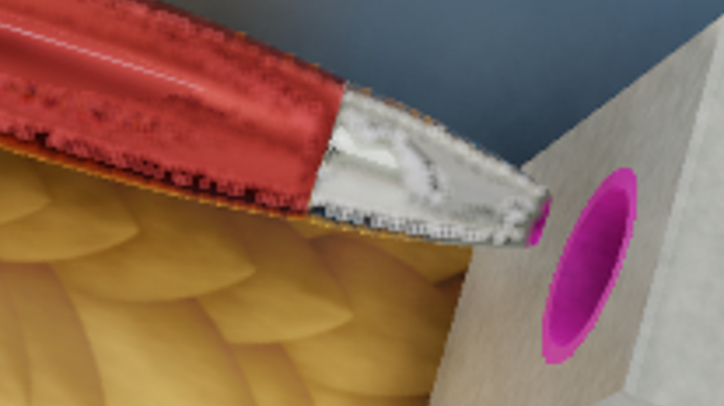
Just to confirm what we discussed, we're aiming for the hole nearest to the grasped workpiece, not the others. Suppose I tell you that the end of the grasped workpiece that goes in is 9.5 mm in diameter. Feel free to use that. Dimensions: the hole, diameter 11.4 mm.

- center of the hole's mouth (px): [588, 265]
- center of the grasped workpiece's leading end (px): [544, 220]
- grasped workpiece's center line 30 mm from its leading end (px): [116, 83]
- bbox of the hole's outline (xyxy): [549, 185, 628, 347]
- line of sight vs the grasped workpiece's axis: 85°
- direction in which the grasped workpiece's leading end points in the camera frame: [0.95, 0.31, -0.04]
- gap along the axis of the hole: 0.003 m
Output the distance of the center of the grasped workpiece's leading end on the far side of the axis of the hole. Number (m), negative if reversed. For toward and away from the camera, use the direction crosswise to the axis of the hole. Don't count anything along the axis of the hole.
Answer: 0.003
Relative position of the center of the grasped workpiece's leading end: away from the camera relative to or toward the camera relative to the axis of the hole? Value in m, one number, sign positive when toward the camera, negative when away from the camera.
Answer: -0.003
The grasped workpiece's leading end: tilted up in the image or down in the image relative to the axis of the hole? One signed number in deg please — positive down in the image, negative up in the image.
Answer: -4
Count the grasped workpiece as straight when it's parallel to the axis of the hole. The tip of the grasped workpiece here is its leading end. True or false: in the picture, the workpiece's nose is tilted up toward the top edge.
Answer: True
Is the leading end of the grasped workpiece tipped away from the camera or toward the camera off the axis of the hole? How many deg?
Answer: toward, 10°
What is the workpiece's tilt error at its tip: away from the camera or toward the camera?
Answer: The tip is off by 10° toward the camera.
